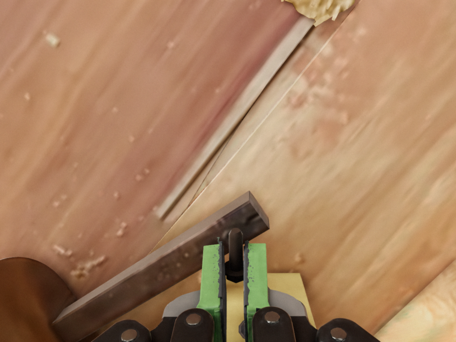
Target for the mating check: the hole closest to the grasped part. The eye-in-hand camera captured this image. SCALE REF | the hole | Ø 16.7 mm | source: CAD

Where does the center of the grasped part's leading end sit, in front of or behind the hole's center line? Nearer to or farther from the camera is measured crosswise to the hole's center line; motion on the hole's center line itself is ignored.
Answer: behind

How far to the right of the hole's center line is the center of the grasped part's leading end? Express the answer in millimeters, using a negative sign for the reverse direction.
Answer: -9.8

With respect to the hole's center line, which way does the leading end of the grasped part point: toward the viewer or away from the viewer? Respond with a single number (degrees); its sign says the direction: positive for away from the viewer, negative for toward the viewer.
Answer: 11

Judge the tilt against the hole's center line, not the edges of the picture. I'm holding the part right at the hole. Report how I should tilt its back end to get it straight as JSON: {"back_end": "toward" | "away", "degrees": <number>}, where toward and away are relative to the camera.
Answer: {"back_end": "away", "degrees": 11}

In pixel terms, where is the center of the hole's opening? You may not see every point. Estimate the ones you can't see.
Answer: x=260, y=329

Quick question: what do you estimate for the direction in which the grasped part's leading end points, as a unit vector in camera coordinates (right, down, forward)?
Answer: [0.02, 0.91, 0.40]

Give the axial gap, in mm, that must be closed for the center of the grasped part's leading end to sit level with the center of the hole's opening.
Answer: 23.6 mm

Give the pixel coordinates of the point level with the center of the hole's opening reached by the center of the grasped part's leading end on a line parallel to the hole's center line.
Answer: x=237, y=326
